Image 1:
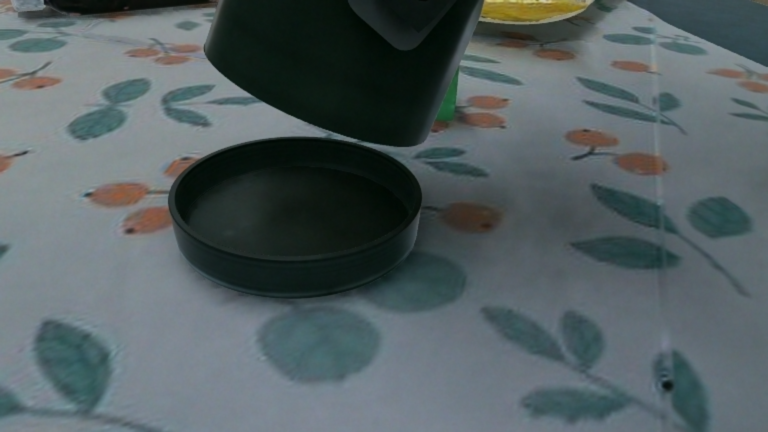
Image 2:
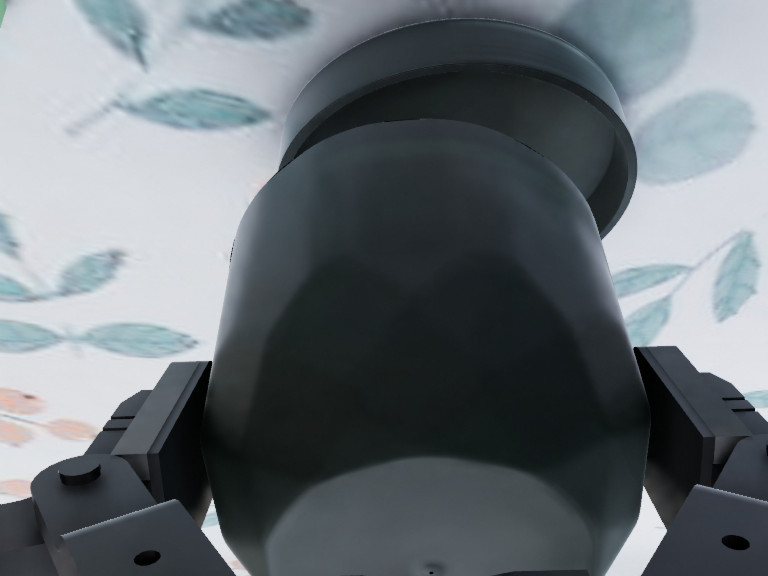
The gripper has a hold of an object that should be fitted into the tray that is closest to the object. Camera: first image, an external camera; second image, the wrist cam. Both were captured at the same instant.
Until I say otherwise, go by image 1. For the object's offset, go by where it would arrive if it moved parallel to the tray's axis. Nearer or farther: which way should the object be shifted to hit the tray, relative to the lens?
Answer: Nearer
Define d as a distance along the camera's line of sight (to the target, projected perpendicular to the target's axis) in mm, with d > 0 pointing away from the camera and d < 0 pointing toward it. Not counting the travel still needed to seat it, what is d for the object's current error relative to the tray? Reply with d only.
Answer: 11.3
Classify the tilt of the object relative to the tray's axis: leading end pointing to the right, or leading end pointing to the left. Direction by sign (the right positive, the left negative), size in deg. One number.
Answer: -21
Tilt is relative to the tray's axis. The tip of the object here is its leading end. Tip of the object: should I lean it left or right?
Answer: Right.
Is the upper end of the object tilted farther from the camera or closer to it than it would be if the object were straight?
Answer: farther
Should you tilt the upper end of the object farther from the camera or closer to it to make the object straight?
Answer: closer
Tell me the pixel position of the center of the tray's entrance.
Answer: (298, 187)
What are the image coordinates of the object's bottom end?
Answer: (321, 87)
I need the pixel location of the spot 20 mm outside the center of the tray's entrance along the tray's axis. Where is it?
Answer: (296, 133)
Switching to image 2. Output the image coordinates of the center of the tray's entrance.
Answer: (454, 200)
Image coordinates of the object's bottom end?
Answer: (416, 291)
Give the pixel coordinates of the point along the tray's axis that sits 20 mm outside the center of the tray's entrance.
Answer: (461, 270)
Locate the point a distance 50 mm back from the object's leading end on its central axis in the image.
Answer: (426, 475)
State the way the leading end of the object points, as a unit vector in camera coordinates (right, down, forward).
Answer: [0.00, -0.58, 0.82]
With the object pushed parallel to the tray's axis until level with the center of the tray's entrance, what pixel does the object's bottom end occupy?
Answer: (409, 177)
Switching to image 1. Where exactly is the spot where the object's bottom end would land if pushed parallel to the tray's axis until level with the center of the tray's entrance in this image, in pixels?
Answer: (321, 171)
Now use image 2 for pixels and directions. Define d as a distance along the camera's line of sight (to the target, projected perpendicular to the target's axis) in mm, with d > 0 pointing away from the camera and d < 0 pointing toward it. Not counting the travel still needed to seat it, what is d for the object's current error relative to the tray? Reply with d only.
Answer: -9.7
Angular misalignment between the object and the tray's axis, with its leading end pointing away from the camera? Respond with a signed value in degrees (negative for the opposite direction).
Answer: 21
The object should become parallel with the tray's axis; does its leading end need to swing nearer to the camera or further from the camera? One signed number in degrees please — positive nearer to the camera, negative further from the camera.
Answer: 21
